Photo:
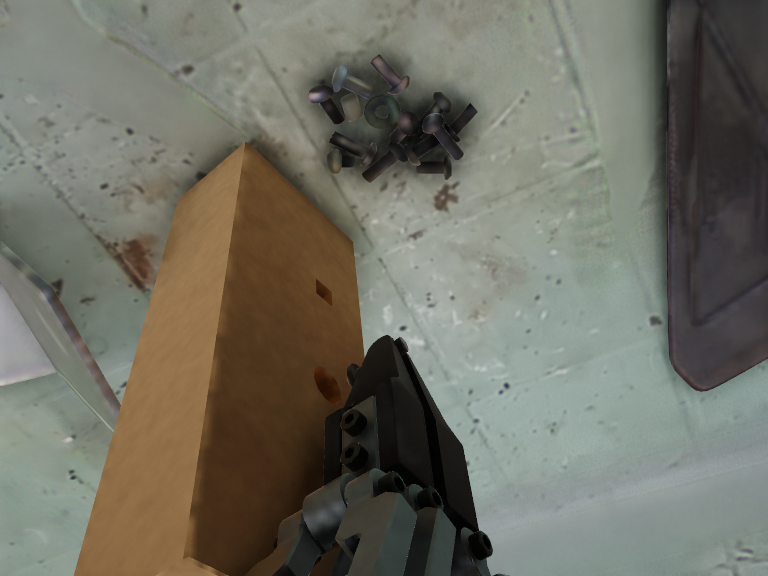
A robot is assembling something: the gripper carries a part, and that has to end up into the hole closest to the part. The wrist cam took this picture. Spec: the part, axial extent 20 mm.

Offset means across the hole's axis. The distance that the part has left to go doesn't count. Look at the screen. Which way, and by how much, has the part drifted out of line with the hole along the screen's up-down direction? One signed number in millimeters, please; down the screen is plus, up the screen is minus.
+3 mm
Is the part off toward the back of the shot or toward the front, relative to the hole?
Toward the back
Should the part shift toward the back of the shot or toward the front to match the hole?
Toward the front
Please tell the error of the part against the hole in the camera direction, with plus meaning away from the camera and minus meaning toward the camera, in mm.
+4 mm
